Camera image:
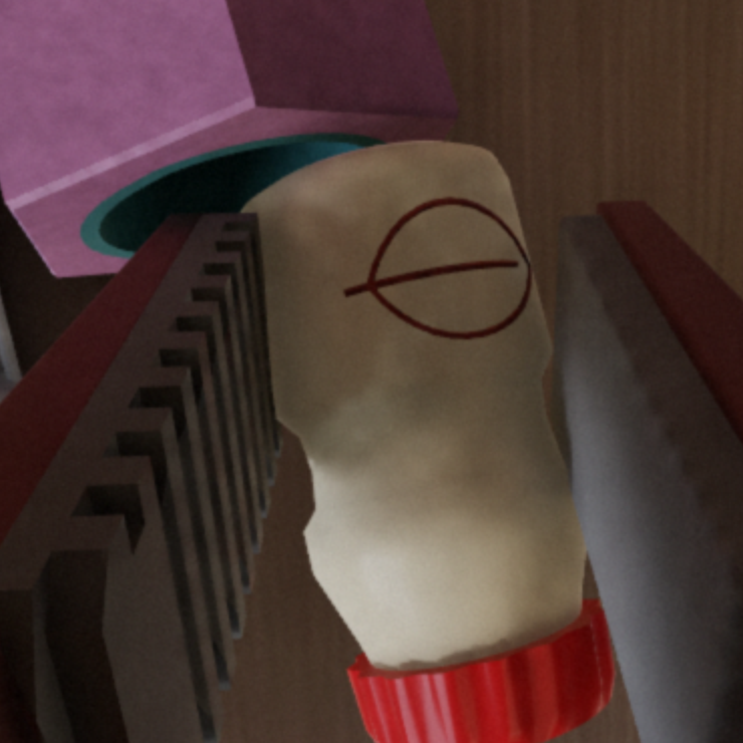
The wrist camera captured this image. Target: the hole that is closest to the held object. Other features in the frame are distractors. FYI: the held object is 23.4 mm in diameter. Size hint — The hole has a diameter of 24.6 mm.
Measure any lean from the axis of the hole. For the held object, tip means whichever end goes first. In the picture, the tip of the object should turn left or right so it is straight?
left
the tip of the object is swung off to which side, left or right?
right
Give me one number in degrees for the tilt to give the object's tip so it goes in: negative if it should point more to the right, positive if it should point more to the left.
+3.2°
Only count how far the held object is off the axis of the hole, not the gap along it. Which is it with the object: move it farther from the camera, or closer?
Move it farther from the camera, 2.4 mm.
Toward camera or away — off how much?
2.4 mm toward the camera.
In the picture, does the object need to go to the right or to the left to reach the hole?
It needs to go to the left.
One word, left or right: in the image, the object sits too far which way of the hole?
right
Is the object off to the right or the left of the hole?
It's off to the right.
